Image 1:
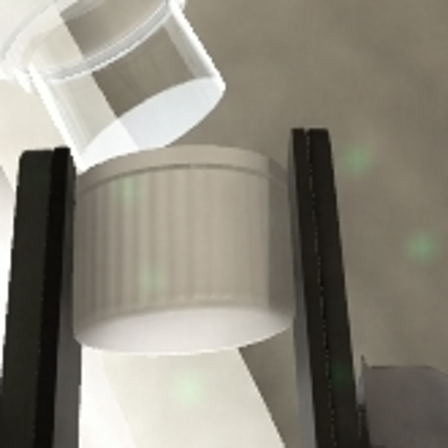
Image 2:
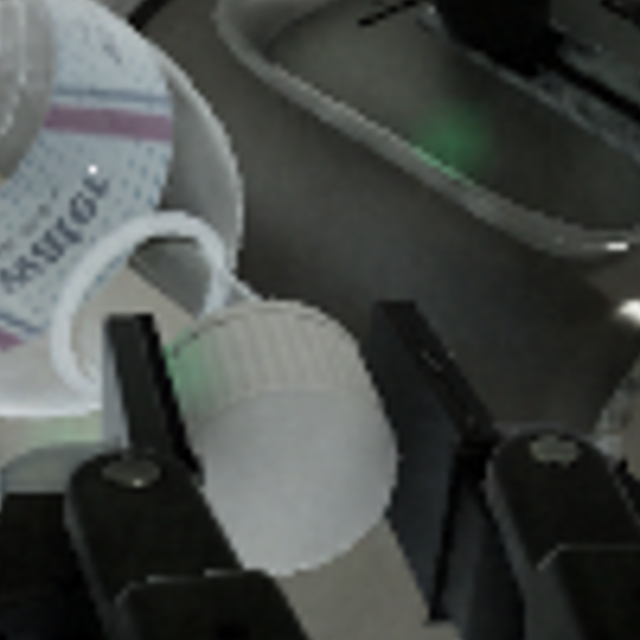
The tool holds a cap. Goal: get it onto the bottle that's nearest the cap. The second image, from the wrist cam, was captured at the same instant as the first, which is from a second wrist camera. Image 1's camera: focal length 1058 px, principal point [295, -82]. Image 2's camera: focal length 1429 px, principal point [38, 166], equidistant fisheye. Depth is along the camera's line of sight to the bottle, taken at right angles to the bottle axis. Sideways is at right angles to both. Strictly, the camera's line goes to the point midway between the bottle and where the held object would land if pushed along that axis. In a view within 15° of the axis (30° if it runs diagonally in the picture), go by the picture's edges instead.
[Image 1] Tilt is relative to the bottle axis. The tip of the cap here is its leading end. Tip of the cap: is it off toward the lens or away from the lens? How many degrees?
Away from the lens, 7.7°
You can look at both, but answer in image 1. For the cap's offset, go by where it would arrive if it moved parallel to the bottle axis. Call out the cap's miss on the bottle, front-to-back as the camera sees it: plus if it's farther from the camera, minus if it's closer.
-2.9 mm
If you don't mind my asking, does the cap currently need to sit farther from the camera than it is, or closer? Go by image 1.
farther
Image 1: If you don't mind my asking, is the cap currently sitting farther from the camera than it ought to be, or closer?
closer
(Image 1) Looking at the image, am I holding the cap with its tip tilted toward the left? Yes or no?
No
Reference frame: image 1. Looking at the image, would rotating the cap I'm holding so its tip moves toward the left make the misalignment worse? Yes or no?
No
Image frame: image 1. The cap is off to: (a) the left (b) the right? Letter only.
a
